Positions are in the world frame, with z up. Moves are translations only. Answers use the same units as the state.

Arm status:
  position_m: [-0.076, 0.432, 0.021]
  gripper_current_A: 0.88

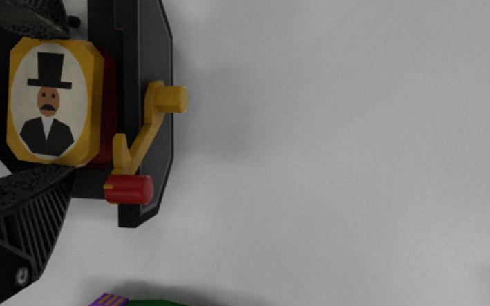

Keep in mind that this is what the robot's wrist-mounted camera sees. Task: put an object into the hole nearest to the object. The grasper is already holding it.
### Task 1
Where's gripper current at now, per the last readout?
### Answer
0.88 A
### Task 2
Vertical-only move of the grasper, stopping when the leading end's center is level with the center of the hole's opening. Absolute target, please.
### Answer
[-0.076, 0.432, 0.013]
